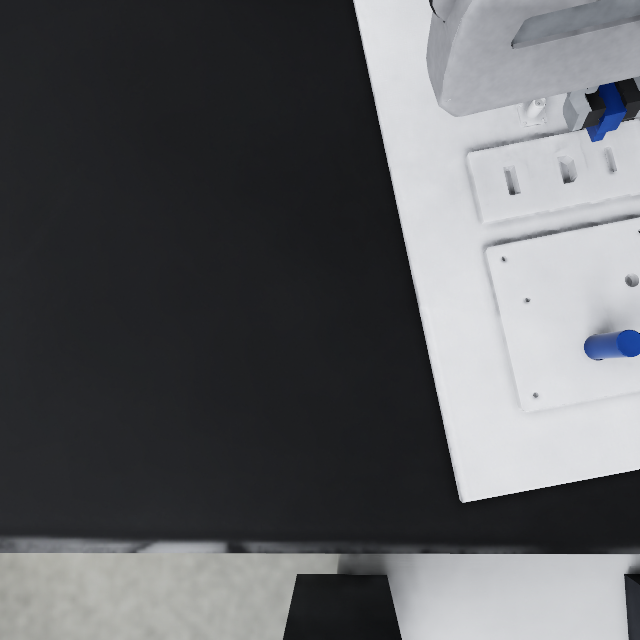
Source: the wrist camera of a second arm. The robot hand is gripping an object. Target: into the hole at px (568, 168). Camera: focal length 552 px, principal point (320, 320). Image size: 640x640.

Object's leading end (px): (594, 129)
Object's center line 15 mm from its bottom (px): (602, 112)
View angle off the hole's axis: 29 deg
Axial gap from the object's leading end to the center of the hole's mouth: 34.9 mm
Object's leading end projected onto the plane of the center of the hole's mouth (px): (569, 153)
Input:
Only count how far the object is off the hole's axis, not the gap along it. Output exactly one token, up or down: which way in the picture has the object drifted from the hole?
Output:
up
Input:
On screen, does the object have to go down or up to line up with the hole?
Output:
Down
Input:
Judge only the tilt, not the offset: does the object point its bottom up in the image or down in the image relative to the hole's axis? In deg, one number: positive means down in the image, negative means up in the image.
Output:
13
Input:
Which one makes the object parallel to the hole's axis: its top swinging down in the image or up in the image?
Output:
Down
